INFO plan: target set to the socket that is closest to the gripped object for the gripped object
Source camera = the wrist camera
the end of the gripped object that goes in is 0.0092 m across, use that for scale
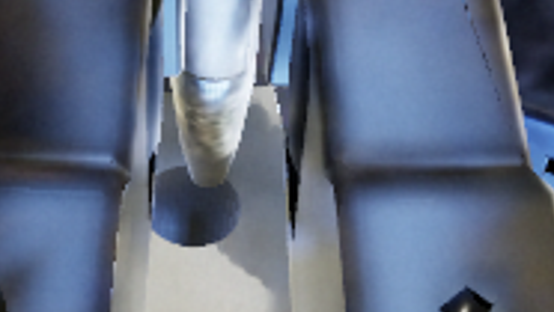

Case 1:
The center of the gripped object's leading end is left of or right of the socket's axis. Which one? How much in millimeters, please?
Right, 1 mm

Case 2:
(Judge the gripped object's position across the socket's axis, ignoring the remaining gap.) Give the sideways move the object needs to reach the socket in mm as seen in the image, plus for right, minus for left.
-1 mm

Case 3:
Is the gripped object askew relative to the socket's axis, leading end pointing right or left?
Right

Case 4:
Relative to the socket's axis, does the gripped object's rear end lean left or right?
Left

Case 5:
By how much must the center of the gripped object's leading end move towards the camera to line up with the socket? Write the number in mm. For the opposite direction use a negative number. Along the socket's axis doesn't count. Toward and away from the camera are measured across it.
+4

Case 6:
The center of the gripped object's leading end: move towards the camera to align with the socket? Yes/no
Yes
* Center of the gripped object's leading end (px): [208, 174]
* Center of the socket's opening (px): [191, 205]
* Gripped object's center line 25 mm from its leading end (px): [214, 24]
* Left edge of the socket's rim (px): [141, 197]
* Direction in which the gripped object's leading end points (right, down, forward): [-0.07, 0.68, 0.73]
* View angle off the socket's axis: 36.7°
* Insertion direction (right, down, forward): [-0.15, 0.68, 0.72]
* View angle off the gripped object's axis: 37.4°
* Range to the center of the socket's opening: 18.7 cm
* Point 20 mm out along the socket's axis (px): [210, 90]
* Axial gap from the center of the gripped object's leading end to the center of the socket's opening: 1 mm
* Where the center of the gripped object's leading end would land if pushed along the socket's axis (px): [207, 177]
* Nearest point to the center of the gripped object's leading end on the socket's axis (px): [191, 202]
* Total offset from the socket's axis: 5 mm
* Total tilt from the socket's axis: 4.5°
